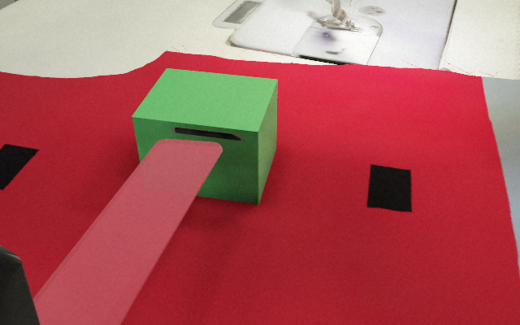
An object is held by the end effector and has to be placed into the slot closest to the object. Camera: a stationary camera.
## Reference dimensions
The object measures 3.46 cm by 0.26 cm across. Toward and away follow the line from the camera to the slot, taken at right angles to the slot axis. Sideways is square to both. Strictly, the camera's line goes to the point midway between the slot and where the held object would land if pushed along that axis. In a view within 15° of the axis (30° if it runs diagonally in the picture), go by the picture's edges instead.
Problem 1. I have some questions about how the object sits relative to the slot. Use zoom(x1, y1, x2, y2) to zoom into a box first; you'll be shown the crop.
zoom(40, 45, 320, 325)
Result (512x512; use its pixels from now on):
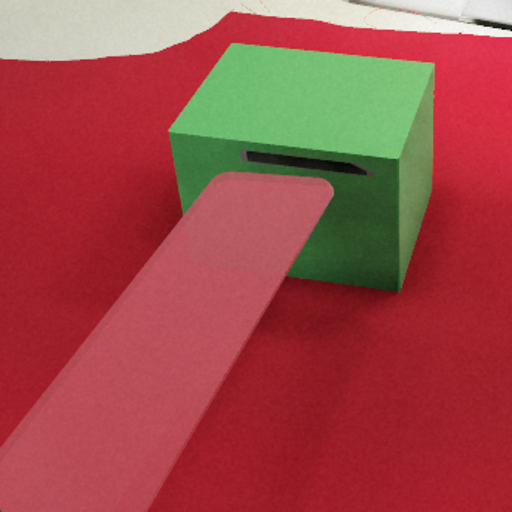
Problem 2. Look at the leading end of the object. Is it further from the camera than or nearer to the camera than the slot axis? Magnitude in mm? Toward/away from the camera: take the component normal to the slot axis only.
Nearer, 1.7 mm
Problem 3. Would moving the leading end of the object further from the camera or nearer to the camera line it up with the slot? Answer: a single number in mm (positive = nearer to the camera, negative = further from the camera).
-1.7
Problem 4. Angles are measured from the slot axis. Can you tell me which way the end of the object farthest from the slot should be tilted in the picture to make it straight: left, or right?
Right
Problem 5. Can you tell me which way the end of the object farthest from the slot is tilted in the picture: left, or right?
Left
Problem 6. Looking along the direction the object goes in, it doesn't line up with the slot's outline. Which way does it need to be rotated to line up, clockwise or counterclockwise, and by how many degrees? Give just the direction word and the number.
clockwise 6
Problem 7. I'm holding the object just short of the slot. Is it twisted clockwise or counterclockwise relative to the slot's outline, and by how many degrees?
Counterclockwise, 6 degrees.
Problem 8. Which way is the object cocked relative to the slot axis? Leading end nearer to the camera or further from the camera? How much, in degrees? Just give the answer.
Further, 1 degree
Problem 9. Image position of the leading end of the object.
(277, 178)
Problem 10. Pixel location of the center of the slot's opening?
(306, 163)
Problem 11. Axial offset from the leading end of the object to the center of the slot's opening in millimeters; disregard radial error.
13.9 mm
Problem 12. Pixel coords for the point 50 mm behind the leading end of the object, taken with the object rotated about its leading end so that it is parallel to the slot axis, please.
(212, 301)
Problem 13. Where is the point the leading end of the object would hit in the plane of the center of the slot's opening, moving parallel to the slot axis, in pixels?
(292, 150)
